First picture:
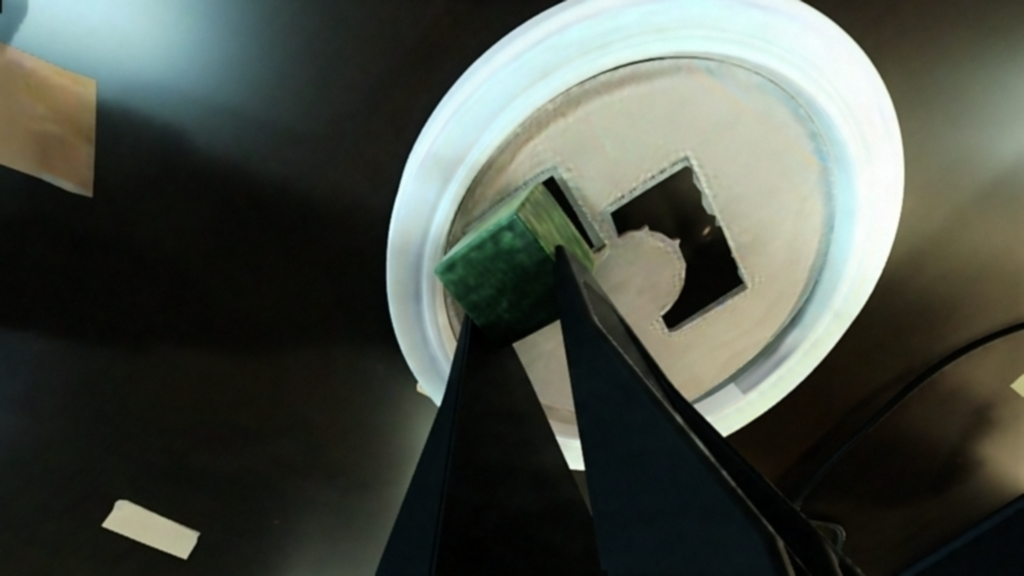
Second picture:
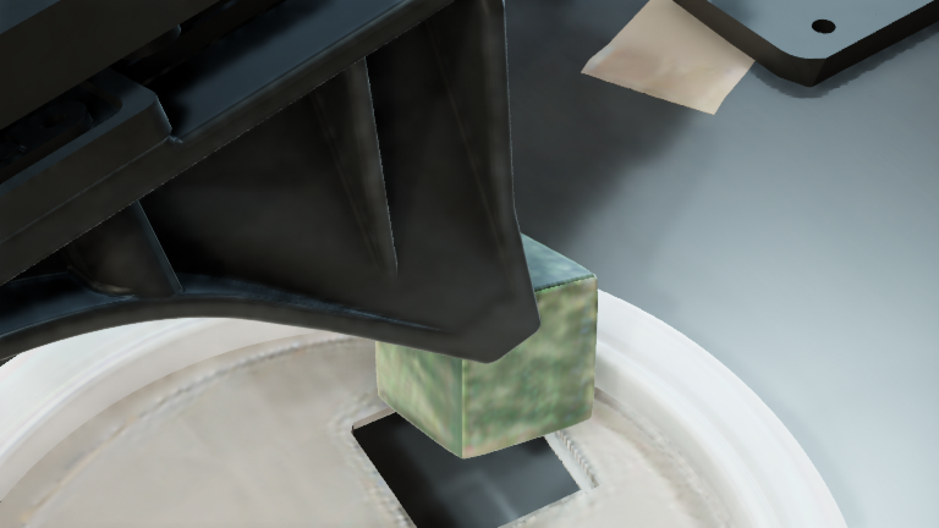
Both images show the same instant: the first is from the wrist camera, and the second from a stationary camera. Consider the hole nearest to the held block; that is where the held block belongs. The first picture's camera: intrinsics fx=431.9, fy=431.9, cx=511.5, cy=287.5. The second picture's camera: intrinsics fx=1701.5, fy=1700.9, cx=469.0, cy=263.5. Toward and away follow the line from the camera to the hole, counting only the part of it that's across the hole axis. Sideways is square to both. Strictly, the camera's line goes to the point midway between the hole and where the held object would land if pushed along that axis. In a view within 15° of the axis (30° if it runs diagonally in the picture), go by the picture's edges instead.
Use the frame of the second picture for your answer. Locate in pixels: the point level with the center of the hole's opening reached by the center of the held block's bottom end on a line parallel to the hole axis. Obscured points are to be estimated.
(484, 442)
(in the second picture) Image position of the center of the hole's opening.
(472, 453)
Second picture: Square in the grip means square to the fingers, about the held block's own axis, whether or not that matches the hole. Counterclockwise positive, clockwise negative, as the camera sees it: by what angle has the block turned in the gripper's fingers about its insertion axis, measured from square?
-2°
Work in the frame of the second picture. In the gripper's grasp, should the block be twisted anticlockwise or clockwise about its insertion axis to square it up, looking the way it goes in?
Anticlockwise
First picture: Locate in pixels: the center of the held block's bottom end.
(531, 244)
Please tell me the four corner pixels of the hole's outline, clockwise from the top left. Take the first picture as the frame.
(459, 233), (553, 163), (606, 246), (519, 305)
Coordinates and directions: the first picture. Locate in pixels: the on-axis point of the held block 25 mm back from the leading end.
(510, 280)
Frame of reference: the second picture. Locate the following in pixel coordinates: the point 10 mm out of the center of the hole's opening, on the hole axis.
(471, 419)
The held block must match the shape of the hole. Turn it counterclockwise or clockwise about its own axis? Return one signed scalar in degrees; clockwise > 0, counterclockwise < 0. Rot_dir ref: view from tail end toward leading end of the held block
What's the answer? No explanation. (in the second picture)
4
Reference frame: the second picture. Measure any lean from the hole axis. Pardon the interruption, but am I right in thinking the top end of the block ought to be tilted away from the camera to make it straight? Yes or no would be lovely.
No
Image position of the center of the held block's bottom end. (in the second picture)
(483, 410)
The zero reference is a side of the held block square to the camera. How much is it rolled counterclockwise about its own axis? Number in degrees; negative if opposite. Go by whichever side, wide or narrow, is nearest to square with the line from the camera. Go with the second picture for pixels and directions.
34
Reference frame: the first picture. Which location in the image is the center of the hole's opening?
(535, 239)
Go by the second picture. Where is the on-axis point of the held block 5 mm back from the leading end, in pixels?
(484, 385)
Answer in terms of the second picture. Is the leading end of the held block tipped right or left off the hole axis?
Left
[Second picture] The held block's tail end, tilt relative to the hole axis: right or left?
Right
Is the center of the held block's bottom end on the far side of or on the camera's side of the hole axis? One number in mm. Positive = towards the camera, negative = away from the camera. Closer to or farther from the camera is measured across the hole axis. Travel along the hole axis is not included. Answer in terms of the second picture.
-3
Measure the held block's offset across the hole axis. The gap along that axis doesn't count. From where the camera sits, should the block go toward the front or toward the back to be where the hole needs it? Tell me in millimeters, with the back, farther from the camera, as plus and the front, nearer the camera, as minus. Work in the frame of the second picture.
-3 mm
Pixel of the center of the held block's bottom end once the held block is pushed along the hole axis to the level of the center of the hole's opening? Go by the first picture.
(526, 234)
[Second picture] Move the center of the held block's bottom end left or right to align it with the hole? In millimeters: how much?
Left, 2 mm
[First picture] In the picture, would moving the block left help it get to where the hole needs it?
No
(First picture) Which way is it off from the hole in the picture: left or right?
Left
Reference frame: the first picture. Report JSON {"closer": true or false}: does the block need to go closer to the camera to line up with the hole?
{"closer": false}
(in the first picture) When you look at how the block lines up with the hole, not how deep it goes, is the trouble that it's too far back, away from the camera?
No
